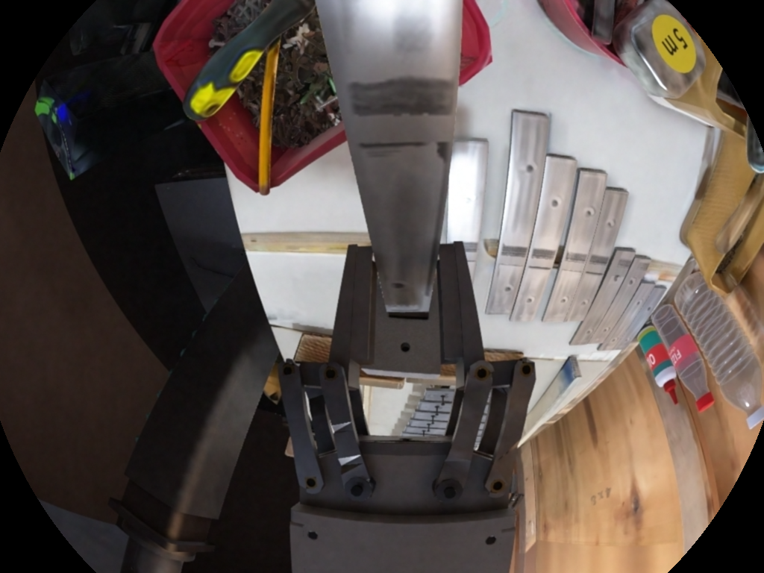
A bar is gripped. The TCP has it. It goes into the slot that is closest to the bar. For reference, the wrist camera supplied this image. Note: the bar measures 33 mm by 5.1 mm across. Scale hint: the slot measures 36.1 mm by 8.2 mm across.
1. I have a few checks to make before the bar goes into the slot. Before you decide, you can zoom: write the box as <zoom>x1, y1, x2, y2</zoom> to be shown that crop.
<zoom>330, 210, 470, 350</zoom>
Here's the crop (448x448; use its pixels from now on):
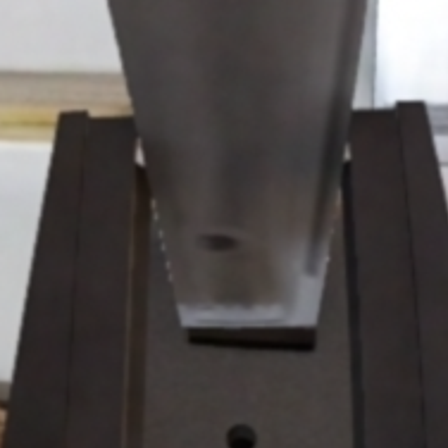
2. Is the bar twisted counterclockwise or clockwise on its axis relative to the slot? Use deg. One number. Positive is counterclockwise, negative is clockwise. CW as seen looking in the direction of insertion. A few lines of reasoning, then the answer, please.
Across its leading end, its midline runs from [181, 317] to [316, 315]
Matched to the slot, that would run from [181, 312] to [316, 320]
So it's rolled about 5° counterclockwise
=> 5
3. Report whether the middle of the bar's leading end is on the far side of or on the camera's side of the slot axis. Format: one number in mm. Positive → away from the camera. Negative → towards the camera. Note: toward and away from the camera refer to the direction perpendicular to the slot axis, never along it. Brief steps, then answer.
Leading end at [248, 316], slot at [249, 335]
Gap along the axis ≈ 24.1 mm
Pushed straight in, it lands at [249, 347]
Its miss has a component of 12.3 px towards the camera
Scale that way ≈ 3.52 px/mm
Offset = 12.3 / 3.52 = 3.5 mm
=> -3.5
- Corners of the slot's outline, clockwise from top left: [184, 316], [317, 324], [315, 353], [181, 345]
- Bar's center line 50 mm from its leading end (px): [246, 226]
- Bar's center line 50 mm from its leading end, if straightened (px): [245, 227]
